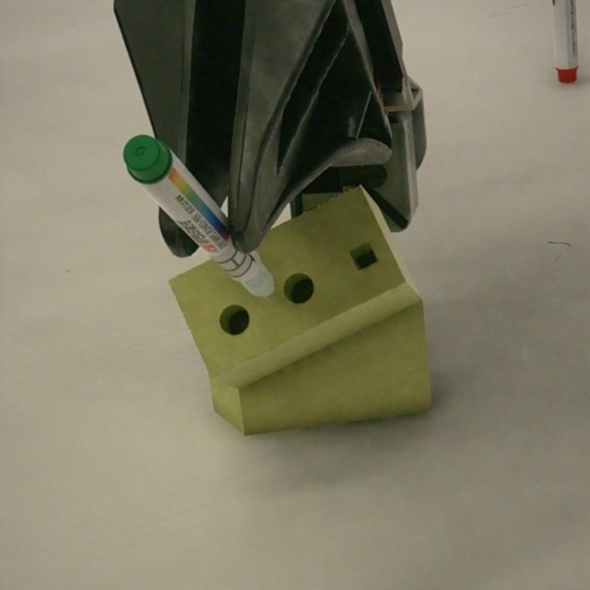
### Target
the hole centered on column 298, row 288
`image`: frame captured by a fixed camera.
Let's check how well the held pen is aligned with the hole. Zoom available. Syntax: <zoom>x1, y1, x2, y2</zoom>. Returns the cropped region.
<zoom>220, 210, 350, 340</zoom>
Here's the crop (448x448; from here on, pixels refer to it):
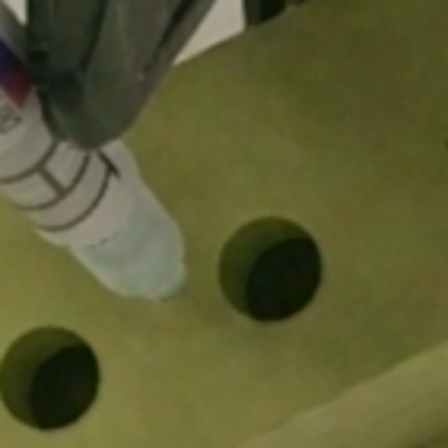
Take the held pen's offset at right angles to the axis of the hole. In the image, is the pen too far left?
Yes
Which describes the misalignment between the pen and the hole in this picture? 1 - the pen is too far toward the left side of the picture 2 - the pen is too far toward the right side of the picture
1
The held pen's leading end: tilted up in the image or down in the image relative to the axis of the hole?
down
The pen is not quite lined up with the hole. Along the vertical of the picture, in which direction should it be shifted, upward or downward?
Upward
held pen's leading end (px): (170, 287)
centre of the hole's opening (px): (269, 269)
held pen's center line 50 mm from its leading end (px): (31, 134)
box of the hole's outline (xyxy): [217, 216, 322, 322]
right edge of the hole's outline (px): (322, 267)
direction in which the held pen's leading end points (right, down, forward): [0.21, 0.24, 0.95]
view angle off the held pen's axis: 19.0°
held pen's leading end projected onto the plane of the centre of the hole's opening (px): (175, 290)
